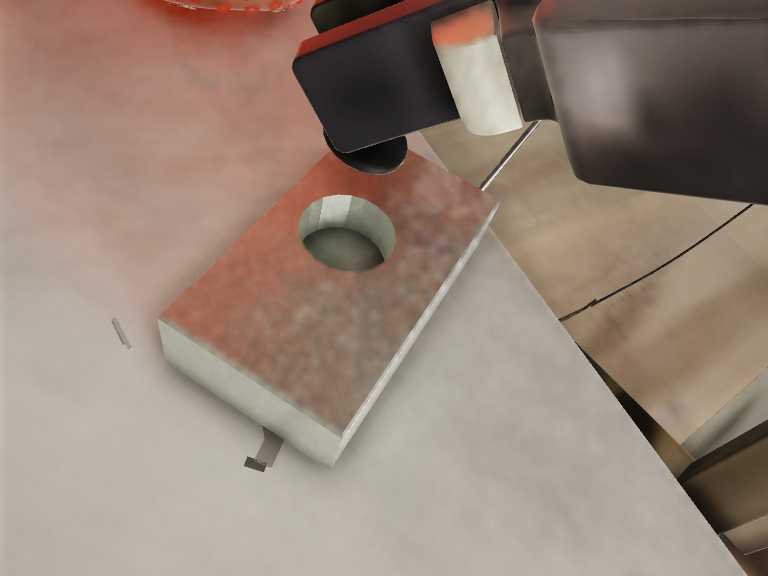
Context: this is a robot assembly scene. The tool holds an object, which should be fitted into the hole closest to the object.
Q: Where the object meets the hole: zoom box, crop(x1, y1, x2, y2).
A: crop(210, 20, 470, 280)
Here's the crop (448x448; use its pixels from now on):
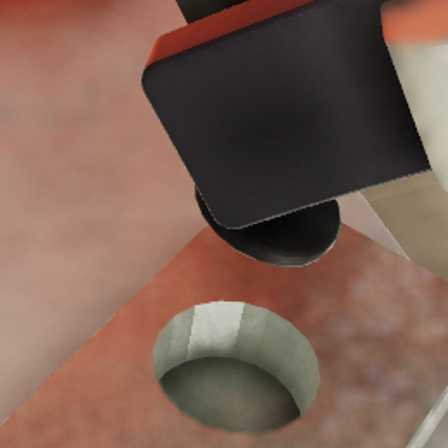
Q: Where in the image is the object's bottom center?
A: (264, 210)
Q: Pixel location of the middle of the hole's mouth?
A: (237, 364)
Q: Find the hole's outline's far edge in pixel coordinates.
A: (251, 303)
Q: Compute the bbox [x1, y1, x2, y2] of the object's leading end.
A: [192, 154, 332, 269]
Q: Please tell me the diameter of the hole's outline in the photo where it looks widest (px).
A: 169
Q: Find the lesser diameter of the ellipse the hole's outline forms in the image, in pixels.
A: 129
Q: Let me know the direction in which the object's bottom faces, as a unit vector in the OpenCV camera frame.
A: [-0.40, 0.51, 0.77]
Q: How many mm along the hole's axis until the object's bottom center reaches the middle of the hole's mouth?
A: 17.6 mm
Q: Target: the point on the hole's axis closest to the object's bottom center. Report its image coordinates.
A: (258, 275)
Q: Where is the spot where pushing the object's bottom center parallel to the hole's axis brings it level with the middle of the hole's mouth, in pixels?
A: (243, 301)
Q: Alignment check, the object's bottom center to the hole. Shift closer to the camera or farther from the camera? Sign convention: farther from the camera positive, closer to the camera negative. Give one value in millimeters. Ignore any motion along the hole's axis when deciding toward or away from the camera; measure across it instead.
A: -11.9
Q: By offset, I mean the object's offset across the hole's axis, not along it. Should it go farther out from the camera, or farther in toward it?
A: Farther in toward the camera, 11.9 mm.
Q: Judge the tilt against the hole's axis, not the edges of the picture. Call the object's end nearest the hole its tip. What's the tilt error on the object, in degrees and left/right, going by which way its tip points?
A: 12° left
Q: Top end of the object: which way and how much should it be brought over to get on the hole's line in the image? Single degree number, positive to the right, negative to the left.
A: -12°
